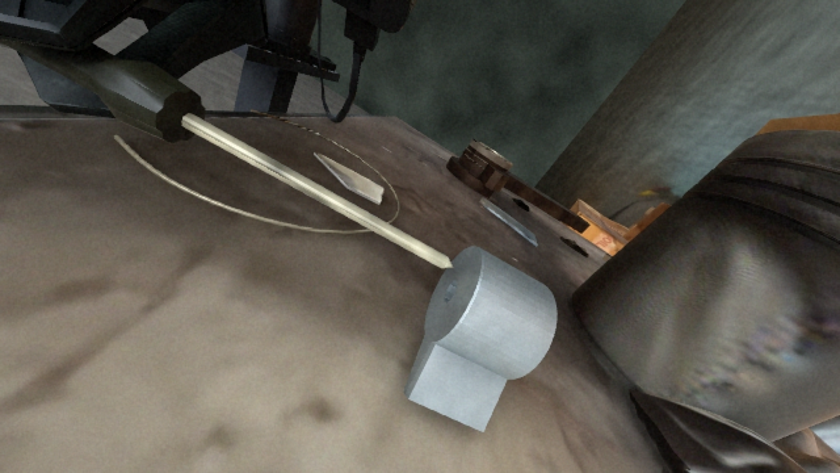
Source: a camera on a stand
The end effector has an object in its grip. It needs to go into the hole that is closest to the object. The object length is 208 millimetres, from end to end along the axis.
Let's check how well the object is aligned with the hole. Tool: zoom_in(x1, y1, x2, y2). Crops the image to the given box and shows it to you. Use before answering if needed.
zoom_in(370, 180, 510, 320)
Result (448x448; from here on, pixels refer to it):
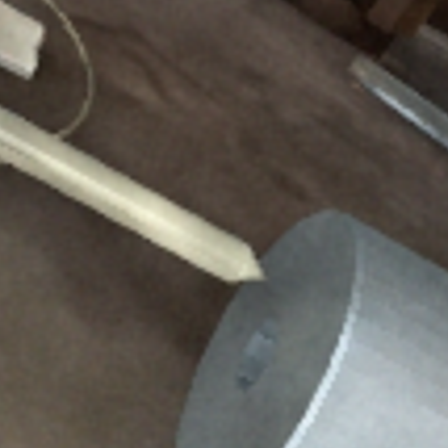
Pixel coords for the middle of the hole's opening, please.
[256, 354]
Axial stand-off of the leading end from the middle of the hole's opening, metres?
0.0028 m
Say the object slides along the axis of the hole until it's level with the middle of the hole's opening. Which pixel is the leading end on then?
[289, 292]
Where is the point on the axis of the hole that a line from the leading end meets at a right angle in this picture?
[231, 341]
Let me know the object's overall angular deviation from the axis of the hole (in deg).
0.9
